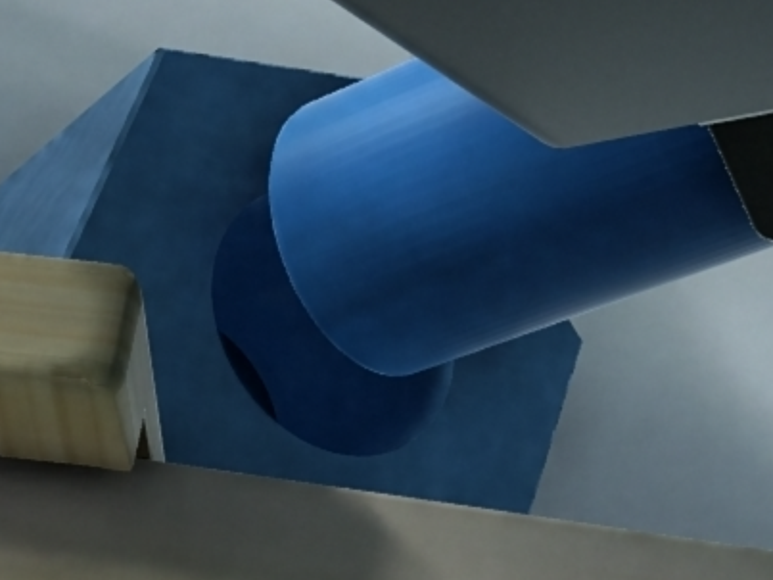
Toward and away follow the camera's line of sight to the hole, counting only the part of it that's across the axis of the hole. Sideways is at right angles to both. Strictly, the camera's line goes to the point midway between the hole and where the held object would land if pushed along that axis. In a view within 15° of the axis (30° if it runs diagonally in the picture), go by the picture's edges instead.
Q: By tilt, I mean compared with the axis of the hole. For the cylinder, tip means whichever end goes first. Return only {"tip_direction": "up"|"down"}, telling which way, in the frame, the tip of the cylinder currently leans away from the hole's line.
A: {"tip_direction": "up"}
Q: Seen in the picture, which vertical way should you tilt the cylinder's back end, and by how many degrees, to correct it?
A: Up, 10°
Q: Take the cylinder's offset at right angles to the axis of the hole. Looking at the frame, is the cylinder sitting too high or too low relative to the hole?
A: Too high
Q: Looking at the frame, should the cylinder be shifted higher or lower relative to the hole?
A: Lower
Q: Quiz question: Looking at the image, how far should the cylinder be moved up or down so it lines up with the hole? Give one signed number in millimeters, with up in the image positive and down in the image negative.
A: -5.5 mm
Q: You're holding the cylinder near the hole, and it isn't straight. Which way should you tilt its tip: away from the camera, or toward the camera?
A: away
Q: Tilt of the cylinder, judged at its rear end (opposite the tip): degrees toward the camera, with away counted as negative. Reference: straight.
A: -16°
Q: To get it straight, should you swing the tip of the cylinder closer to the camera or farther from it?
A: farther
